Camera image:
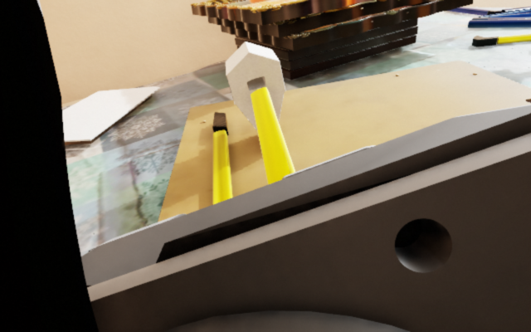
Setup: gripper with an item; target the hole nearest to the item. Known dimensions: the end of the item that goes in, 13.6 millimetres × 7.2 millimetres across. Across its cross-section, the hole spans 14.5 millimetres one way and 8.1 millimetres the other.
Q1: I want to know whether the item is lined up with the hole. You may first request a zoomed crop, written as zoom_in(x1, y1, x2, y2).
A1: zoom_in(200, 50, 300, 150)
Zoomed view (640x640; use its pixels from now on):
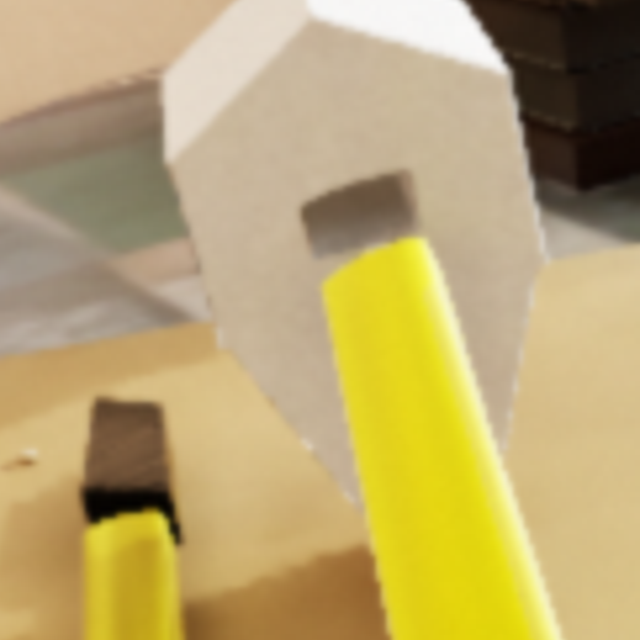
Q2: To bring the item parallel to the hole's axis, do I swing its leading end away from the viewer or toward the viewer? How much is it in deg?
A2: Away, 7.1°
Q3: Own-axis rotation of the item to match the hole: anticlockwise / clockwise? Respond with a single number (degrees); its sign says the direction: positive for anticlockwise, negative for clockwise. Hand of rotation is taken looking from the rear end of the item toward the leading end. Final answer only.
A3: -12.8
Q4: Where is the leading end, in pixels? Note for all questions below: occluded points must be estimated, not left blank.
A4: (379, 278)
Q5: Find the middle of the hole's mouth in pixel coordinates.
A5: (361, 214)
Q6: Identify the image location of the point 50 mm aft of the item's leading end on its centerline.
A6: (438, 506)
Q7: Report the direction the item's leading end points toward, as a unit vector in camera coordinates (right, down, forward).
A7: [-0.12, -0.60, 0.79]
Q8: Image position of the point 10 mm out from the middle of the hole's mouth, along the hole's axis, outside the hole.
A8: (369, 238)
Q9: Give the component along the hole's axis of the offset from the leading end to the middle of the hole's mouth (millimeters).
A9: 22.3 mm
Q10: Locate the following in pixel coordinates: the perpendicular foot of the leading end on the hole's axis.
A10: (379, 270)
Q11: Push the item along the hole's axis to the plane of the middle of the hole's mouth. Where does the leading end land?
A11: (361, 221)
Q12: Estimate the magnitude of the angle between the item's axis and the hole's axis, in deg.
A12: 7.3°
